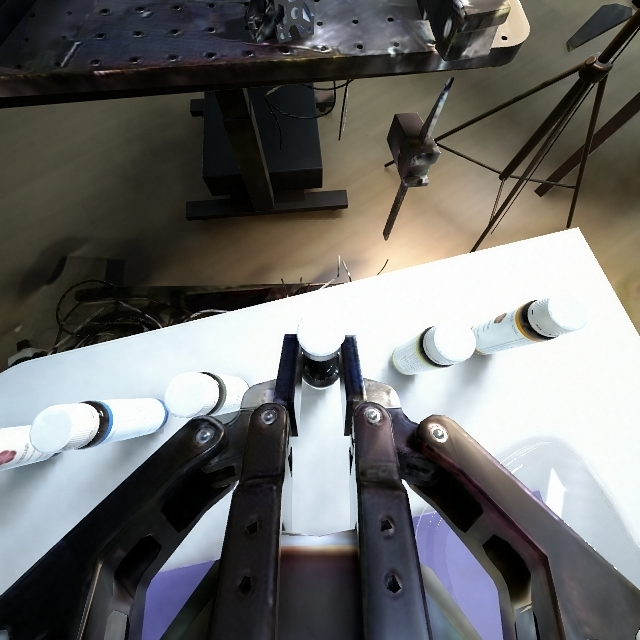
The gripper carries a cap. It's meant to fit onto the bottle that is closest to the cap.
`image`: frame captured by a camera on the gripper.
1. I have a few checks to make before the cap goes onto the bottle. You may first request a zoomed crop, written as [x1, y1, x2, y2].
[260, 300, 380, 420]
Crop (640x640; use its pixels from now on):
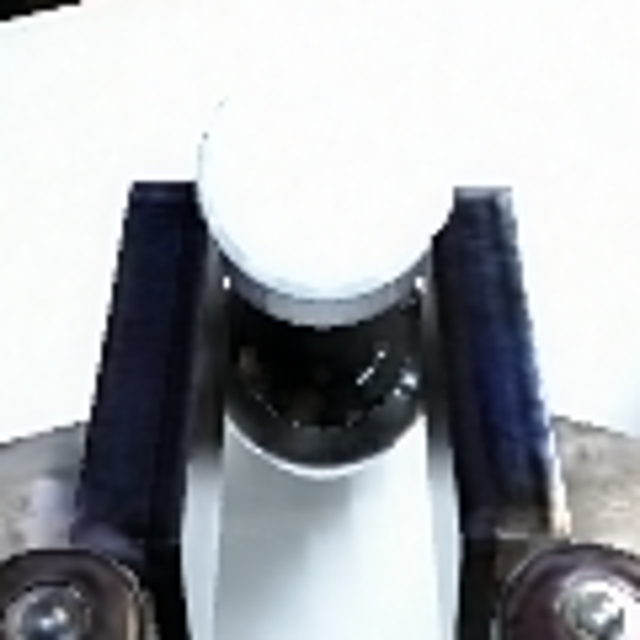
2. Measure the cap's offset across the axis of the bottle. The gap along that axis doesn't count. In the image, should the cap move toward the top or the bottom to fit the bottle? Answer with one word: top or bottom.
bottom
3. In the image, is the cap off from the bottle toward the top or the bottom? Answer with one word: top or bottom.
top
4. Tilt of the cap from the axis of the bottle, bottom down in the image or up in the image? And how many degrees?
0 degrees
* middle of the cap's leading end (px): (322, 206)
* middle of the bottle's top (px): (322, 340)
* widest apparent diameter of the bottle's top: 172 px
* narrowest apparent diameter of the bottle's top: 166 px
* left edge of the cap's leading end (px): (202, 206)
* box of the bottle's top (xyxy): [239, 257, 405, 425]
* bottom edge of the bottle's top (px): (322, 427)
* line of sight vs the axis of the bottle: 6 degrees
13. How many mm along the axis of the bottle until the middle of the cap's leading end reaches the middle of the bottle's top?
Can't tell exactly from nearly end-on: roughly 2 to 17 mm. A side view would help.
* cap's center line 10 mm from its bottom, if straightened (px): (322, 183)
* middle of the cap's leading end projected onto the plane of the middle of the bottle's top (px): (322, 229)
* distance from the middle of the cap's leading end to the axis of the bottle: 10.7 mm
